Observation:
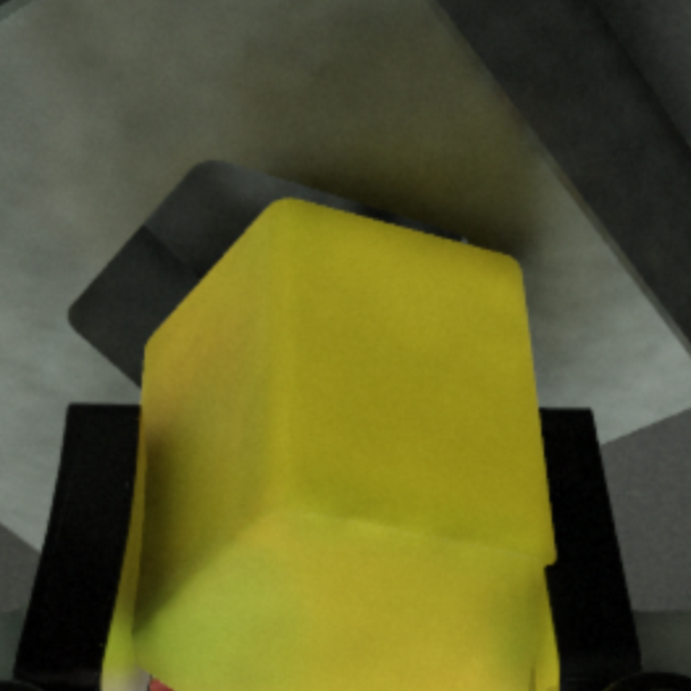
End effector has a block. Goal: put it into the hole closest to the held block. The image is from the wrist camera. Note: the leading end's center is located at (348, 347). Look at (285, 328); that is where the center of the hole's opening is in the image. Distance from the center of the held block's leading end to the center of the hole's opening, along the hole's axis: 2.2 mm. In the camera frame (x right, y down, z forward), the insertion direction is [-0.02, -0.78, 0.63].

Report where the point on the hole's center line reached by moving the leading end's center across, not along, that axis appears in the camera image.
(284, 343)
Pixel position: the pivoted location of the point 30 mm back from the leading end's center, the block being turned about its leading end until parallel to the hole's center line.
(333, 569)
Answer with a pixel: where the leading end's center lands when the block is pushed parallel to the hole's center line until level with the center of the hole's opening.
(349, 332)
